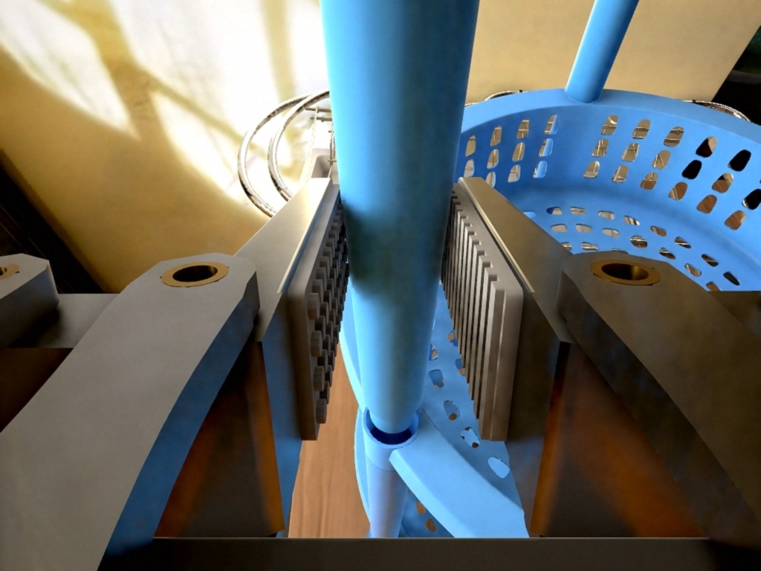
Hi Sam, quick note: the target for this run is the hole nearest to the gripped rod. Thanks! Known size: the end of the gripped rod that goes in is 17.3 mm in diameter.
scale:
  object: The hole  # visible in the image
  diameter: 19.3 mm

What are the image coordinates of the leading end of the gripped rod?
(392, 411)

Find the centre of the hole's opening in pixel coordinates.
(392, 418)

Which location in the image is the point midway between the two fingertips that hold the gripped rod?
(395, 235)

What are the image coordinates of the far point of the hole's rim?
(393, 394)

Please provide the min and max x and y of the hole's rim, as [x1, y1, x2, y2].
[366, 394, 418, 444]

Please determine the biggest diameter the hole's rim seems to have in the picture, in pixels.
52

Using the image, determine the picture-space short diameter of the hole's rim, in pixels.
49

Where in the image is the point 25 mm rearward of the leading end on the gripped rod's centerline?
(393, 383)

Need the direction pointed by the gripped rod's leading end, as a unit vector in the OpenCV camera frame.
[0.01, 0.58, 0.81]

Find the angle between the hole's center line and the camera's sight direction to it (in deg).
21

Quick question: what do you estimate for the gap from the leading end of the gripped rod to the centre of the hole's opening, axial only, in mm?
1.4

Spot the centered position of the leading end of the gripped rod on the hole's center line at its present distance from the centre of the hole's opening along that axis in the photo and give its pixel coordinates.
(392, 417)

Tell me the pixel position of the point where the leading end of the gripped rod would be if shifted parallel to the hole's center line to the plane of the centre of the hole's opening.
(392, 413)

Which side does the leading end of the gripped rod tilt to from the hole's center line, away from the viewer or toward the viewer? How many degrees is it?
0 degrees

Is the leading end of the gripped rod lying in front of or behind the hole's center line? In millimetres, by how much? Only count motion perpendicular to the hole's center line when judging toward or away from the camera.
2.3 mm behind

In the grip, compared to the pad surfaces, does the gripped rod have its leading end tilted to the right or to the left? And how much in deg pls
0 degrees

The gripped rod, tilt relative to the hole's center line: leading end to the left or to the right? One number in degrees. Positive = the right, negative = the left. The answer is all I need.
+1
